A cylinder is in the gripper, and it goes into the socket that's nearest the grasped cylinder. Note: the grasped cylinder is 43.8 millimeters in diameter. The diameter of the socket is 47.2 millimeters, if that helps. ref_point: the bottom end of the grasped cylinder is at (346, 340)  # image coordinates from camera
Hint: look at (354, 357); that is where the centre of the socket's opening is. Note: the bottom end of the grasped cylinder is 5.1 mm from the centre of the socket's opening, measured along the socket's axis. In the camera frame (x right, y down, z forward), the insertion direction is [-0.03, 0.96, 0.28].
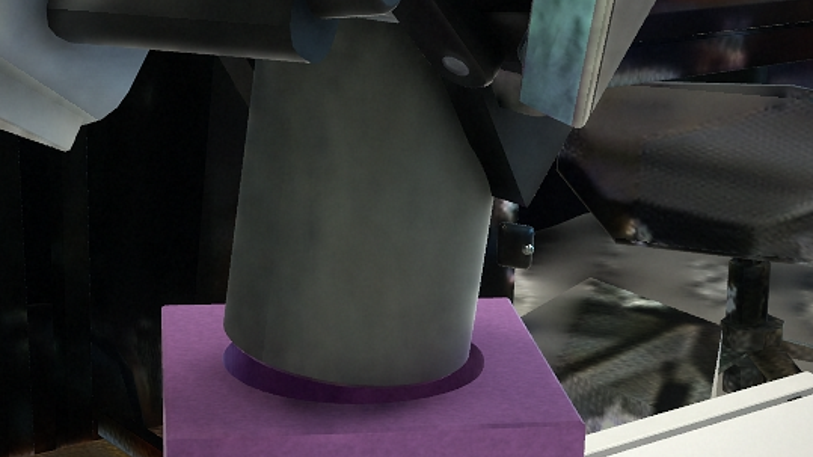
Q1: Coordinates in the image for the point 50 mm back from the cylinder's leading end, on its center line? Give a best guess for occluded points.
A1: (383, 67)

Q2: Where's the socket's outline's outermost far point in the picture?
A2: (354, 315)

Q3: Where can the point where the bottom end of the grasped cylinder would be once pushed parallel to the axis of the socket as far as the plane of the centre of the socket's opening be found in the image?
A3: (346, 367)

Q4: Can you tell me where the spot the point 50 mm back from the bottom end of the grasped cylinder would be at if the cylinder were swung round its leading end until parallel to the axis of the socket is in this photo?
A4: (349, 62)

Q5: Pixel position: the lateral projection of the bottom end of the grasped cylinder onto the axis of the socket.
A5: (355, 330)

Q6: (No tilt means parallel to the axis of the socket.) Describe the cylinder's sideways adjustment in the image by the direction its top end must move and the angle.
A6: Left, 7°

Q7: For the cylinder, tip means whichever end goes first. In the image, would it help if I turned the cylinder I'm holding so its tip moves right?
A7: Yes

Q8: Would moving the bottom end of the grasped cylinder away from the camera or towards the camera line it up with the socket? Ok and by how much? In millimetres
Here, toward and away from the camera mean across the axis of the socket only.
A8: Away, 5.6 mm

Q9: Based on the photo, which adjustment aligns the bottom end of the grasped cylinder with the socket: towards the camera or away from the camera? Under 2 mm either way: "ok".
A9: Away

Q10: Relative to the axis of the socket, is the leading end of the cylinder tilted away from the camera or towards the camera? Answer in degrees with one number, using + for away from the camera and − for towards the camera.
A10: +3

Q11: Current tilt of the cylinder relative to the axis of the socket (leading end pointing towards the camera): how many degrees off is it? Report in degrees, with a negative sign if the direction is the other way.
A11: -3
